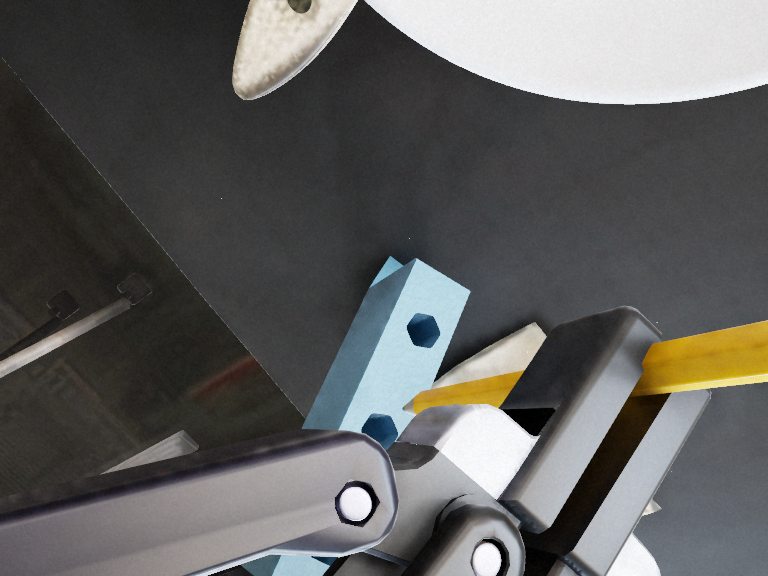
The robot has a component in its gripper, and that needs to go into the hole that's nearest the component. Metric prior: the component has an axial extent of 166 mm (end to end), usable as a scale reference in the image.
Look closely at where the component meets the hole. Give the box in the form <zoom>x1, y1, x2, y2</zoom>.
<zoom>310, 330, 450, 470</zoom>
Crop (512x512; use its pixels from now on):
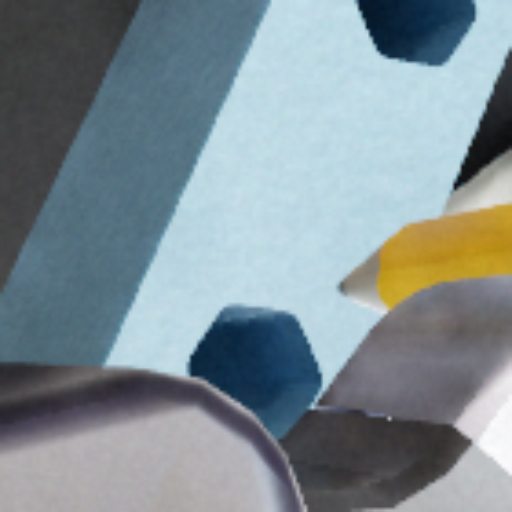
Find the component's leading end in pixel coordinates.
(342, 288)
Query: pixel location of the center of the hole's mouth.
(255, 374)
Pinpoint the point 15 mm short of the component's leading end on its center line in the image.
(430, 274)
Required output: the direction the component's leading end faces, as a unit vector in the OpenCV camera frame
[-0.39, 0.23, 0.89]
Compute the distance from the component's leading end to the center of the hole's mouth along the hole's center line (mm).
21.5
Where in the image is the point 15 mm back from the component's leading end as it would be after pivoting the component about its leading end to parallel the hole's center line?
(427, 274)
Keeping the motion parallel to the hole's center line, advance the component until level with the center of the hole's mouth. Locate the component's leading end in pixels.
(241, 305)
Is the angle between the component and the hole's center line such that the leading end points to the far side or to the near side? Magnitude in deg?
0.9 deg to the near side
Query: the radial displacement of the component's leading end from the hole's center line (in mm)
5.8
